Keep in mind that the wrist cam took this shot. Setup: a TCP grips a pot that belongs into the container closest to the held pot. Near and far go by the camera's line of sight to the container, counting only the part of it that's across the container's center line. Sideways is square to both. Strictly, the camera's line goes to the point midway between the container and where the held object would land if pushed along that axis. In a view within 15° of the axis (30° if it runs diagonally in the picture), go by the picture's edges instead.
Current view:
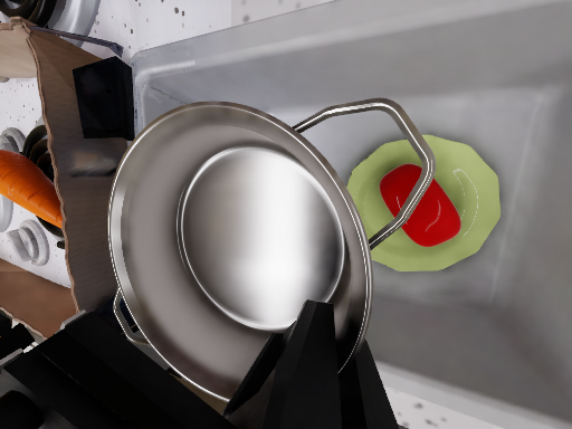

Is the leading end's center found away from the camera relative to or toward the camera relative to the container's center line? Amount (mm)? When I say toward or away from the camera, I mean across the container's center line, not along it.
Away, 23 mm
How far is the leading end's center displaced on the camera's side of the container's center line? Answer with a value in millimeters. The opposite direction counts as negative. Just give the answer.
-23
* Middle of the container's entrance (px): (313, 210)
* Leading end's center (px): (252, 242)
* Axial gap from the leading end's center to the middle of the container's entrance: 30 mm
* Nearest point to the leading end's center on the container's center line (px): (296, 221)
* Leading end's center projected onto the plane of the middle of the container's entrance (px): (278, 228)
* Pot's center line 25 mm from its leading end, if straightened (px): (212, 264)
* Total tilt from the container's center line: 0.1 degrees
